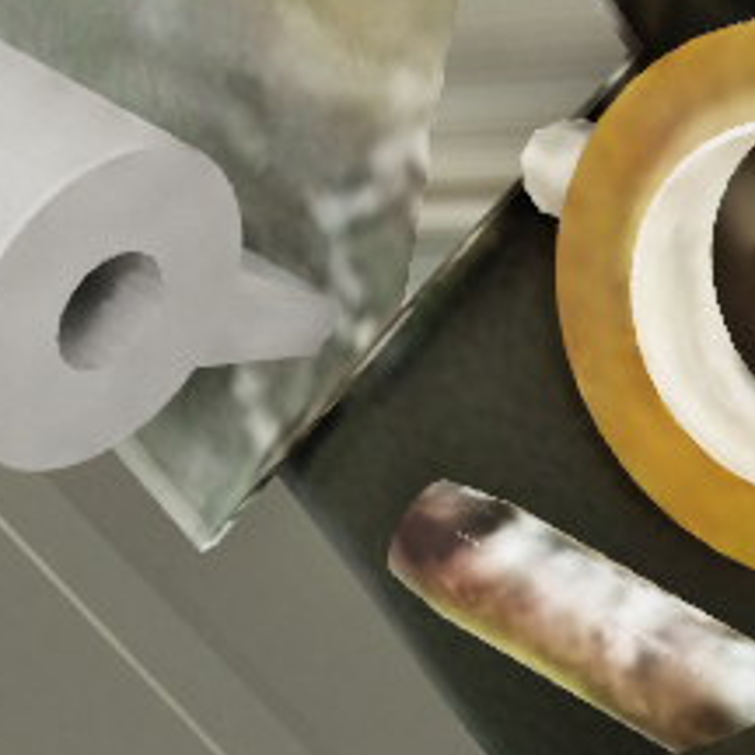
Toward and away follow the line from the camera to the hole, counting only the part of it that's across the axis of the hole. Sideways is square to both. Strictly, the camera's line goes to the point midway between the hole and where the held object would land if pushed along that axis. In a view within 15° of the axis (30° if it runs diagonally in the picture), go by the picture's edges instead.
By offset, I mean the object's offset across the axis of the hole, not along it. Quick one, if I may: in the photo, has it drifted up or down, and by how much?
Down, 2.0 mm
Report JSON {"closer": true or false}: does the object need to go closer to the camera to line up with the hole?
{"closer": true}
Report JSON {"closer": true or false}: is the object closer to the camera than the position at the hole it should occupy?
{"closer": false}
